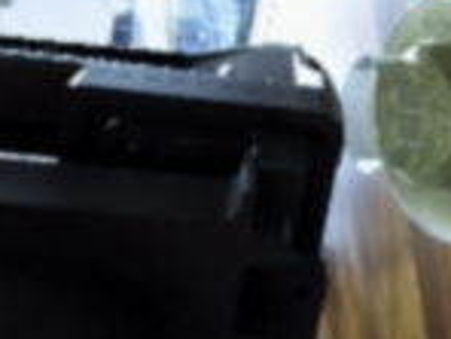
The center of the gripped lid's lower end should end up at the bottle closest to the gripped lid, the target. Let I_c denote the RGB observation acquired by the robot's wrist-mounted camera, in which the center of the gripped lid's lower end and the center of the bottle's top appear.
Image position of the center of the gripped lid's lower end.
(305, 117)
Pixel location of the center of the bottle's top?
(367, 112)
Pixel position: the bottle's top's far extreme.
(339, 112)
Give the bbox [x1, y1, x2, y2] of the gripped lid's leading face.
[273, 53, 344, 185]
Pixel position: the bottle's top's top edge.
(366, 54)
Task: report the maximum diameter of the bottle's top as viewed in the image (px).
119 px
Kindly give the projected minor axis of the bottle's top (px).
61 px
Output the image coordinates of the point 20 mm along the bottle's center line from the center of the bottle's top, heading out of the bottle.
(314, 111)
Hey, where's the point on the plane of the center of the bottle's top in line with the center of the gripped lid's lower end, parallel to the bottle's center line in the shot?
(345, 118)
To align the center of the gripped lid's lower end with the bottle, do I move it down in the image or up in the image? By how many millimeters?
Up, 2 mm
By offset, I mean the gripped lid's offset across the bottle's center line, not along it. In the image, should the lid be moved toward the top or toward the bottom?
Top
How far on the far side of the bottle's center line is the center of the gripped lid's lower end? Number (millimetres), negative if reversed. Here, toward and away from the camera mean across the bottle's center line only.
15
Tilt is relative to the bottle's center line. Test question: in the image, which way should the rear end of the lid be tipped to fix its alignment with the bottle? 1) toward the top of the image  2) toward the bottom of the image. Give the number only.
1
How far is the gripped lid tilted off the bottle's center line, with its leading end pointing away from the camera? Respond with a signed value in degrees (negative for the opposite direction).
7
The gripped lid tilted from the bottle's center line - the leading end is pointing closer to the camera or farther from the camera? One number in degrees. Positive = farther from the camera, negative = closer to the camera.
7
